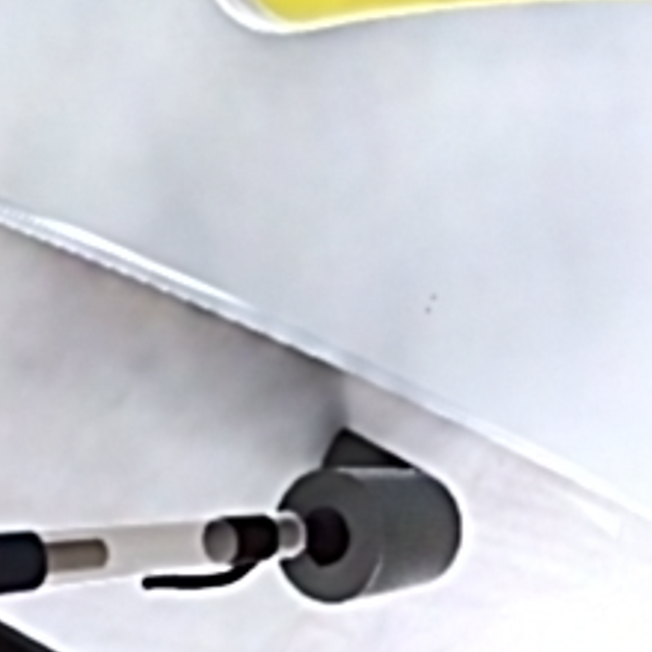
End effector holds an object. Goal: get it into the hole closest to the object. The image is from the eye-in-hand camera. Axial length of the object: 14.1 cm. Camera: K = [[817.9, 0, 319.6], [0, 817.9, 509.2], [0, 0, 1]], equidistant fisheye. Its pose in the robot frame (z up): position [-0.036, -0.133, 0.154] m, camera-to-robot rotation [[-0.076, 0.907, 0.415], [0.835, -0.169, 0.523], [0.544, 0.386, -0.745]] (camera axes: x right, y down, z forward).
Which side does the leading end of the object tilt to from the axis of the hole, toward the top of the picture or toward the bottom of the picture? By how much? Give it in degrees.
0°

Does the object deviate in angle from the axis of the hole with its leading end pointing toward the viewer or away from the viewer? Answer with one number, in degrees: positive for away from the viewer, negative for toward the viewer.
-1

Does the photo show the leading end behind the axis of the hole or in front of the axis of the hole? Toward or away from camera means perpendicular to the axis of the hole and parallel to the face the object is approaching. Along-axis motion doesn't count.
Behind

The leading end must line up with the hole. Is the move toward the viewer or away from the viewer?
Toward

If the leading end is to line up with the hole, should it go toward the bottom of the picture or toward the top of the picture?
Down

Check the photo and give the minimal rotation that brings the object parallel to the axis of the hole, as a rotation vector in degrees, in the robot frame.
[-1, 0, -1]

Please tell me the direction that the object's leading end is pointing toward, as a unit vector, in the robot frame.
[0.25, 0.93, -0.28]

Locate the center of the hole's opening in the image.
(324, 537)

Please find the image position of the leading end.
(314, 531)

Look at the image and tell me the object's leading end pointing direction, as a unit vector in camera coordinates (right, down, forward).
[0.60, -0.04, 0.80]

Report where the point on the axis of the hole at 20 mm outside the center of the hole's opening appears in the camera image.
(273, 542)

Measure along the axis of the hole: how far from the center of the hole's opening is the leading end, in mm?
0.5 mm

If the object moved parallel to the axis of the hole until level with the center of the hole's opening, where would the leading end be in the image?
(315, 531)

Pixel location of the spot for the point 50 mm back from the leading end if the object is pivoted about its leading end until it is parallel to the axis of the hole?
(167, 545)
